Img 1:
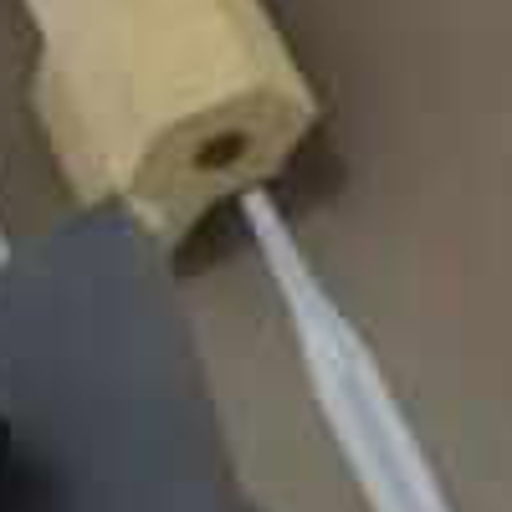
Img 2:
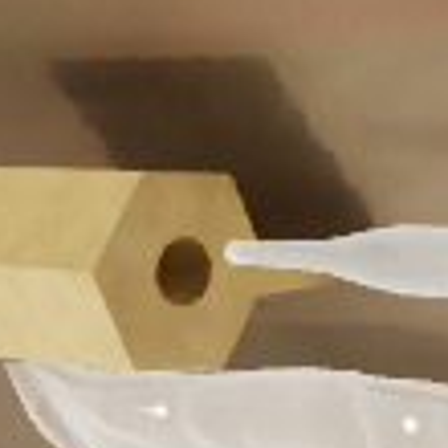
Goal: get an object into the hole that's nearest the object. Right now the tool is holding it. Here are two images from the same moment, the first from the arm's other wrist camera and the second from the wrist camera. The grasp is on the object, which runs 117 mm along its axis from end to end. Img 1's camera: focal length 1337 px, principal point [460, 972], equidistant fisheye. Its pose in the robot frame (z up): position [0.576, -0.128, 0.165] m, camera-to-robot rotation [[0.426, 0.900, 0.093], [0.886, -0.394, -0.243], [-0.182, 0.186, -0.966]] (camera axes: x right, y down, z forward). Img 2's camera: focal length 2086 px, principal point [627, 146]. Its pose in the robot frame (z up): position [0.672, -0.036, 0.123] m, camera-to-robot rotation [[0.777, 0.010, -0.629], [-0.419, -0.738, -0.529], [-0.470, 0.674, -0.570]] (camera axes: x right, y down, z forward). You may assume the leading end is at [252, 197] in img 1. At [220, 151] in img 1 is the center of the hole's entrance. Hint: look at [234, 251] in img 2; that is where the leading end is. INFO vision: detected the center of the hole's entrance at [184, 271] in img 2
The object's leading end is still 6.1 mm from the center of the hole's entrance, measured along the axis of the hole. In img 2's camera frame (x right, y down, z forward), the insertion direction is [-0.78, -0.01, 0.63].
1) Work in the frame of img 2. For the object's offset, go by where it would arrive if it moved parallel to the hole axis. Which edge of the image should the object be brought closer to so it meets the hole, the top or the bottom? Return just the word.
bottom
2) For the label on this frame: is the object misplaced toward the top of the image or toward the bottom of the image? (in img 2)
Top
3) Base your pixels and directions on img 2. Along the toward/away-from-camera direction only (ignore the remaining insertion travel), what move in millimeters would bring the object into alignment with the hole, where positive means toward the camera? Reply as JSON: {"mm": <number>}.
{"mm": 1.7}
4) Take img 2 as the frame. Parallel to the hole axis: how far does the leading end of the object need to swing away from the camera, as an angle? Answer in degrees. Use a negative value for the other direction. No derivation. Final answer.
1
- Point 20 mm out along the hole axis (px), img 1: [288, 282]
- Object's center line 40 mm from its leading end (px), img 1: [396, 481]
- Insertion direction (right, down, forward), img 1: [-0.43, -0.90, -0.09]
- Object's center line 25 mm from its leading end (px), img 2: [400, 259]
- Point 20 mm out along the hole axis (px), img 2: [308, 281]
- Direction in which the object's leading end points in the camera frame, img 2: [-0.79, 0.00, 0.62]
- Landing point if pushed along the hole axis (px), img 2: [198, 249]
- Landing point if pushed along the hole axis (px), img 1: [232, 159]
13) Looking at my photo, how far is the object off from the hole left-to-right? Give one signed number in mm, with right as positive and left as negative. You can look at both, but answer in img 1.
+0.9 mm
